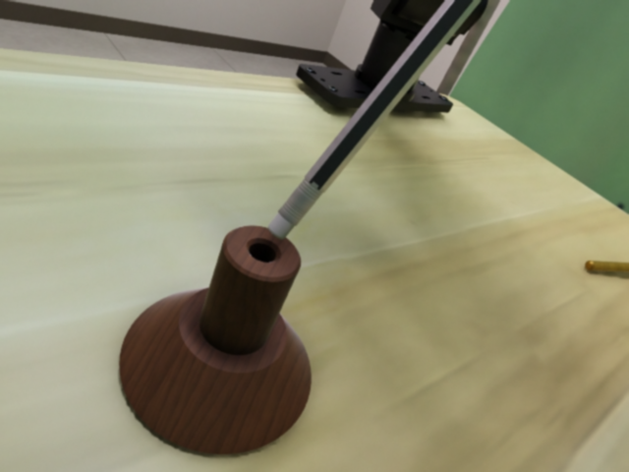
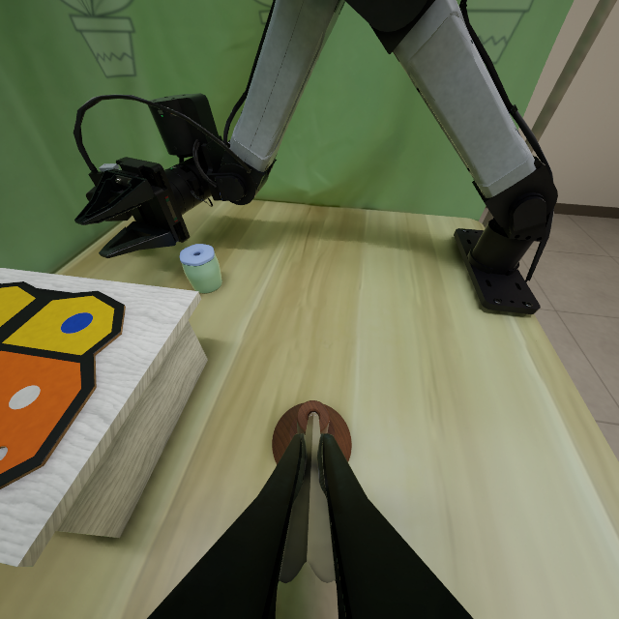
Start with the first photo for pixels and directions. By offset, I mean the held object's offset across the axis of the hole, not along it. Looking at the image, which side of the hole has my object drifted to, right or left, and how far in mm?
Right, 1.4 mm
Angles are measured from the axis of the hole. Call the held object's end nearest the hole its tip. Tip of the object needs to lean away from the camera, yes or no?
Yes
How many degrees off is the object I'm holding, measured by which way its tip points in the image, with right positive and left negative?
-17.2°
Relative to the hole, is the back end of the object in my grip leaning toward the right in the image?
Yes
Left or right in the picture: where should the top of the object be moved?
Left
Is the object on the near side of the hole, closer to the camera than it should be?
No
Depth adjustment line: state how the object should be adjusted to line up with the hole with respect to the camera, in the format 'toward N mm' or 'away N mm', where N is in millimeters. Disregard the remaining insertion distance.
toward 2.5 mm
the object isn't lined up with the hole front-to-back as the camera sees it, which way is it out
back, away from the camera
